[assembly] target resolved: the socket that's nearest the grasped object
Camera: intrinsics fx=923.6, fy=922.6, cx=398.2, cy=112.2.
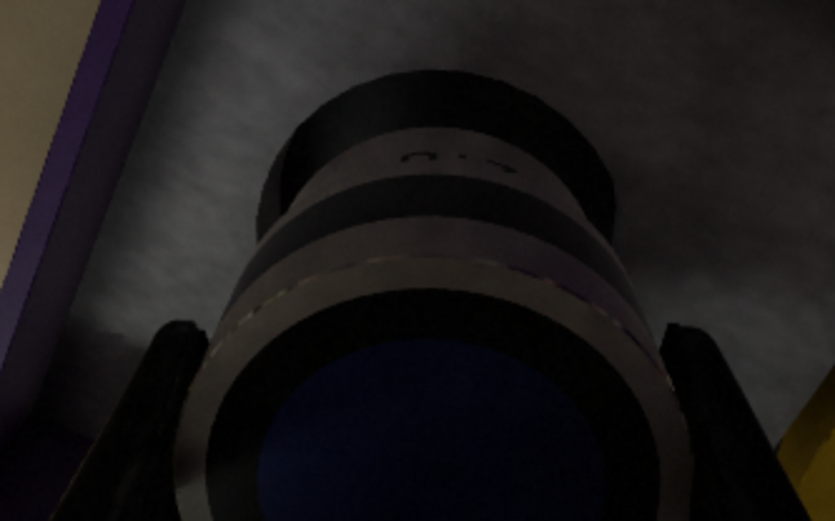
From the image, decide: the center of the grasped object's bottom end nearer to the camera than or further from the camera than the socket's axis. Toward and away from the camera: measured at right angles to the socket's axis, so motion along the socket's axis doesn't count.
Further
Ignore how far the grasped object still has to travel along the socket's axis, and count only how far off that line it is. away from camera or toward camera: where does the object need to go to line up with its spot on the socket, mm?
toward camera, 2.6 mm
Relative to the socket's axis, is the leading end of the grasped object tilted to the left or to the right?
Left
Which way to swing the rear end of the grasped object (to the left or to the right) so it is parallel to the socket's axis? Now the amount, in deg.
Left, 4 degrees
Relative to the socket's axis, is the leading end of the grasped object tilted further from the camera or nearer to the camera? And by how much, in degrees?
0 degrees
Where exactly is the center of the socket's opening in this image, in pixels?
(437, 249)
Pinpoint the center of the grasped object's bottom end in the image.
(434, 279)
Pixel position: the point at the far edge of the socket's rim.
(411, 406)
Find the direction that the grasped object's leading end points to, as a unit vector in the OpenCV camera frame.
[0.05, -0.30, 0.95]
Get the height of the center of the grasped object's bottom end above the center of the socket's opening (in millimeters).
5.1 mm
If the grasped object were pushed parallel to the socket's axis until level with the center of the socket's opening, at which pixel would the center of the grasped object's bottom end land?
(437, 264)
